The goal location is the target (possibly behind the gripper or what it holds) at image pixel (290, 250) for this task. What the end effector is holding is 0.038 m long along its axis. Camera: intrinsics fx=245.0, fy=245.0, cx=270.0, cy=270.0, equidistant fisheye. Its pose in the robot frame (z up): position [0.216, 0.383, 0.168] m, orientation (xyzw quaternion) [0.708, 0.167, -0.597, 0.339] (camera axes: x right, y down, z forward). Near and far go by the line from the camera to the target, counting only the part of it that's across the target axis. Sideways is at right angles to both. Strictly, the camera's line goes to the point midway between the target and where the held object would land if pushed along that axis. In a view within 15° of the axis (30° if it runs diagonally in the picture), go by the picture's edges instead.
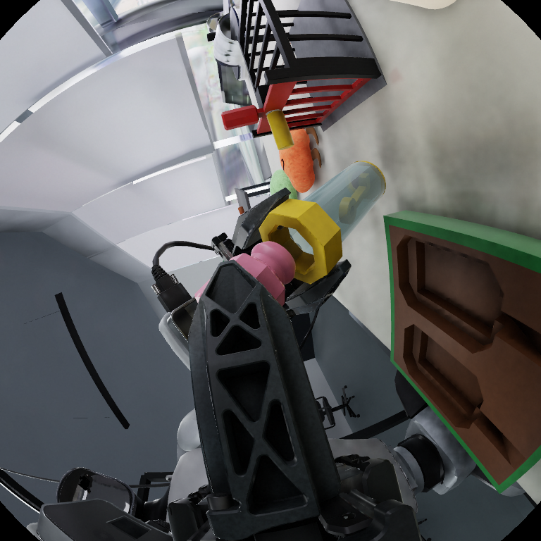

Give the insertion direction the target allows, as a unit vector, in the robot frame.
[-0.58, 0.00, -0.81]
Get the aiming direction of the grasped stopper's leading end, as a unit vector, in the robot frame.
[-0.64, 0.04, -0.77]
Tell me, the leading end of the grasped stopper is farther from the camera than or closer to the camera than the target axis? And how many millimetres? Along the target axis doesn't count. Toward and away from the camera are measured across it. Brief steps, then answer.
Leading end at (278, 257), target at (290, 250)
Gap along the axis ≈ 3.8 mm
Pushed straight in, it lands at (283, 252)
Its miss has a component of 7.0 px farther from the camera
Scale that way ≈ 1.26 px/mm
Offset = 7.0 / 1.26 = 5.6 mm
Answer: farther, 5.6 mm
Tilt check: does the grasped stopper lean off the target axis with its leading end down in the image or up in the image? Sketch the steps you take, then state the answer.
Leading end at (278, 257)
10 mm back along its center line: (264, 272)
If it were straight, that would be at (263, 271)
The difference has a component of 1.9 px down in the image
At about 2.36 px/mm, that's 1.9 / 2.36 = 0.8 mm
Its back end leans asin(0.8 / 10) = 5° that way, so its leading end points up in the image
Answer: up
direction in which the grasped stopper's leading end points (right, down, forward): [0.58, -0.65, 0.49]
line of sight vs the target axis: 55°
